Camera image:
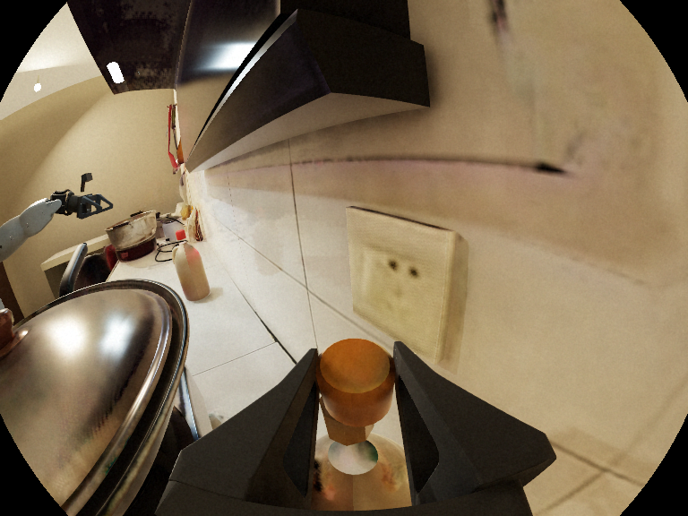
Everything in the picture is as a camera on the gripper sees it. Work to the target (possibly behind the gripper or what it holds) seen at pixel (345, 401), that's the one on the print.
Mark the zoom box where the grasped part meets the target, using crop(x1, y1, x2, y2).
crop(280, 300, 440, 460)
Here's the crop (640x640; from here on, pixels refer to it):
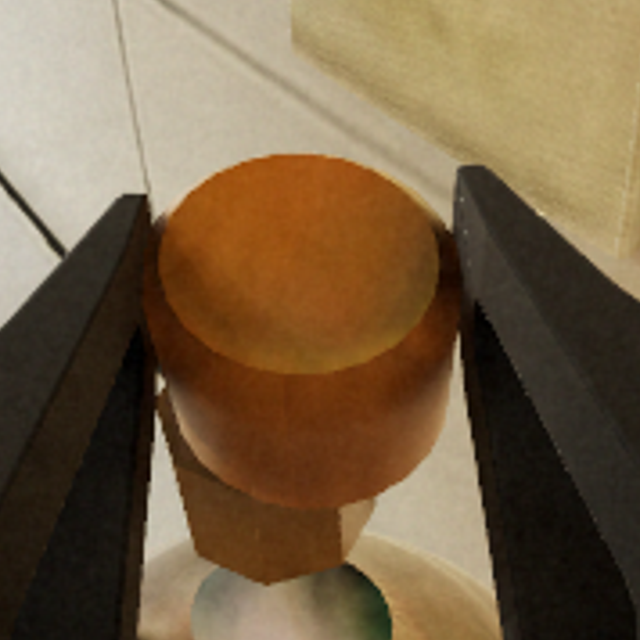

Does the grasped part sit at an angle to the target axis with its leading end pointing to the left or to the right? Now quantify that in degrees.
left, 2.5°

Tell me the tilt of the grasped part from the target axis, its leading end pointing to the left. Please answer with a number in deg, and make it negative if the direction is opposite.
2.5

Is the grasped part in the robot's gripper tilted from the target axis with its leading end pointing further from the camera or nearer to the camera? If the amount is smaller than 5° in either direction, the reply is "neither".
further

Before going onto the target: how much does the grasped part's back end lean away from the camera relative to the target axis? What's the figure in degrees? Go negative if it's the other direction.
-9.0

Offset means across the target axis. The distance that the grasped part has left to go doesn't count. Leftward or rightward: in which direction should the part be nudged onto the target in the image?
Leftward

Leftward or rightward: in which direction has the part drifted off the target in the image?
Rightward

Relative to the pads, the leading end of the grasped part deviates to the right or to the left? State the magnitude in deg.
left, 1.5°

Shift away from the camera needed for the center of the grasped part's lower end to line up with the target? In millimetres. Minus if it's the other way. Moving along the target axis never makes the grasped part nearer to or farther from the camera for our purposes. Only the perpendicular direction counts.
3
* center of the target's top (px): (262,405)
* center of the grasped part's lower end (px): (310,387)
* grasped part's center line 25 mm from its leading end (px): (313,274)
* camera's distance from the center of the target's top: 14.1 cm
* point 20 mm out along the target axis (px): (249,306)
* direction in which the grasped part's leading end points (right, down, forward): [0.03, 0.86, 0.51]
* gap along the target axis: 7 mm
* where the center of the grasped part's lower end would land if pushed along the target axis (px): (313,419)
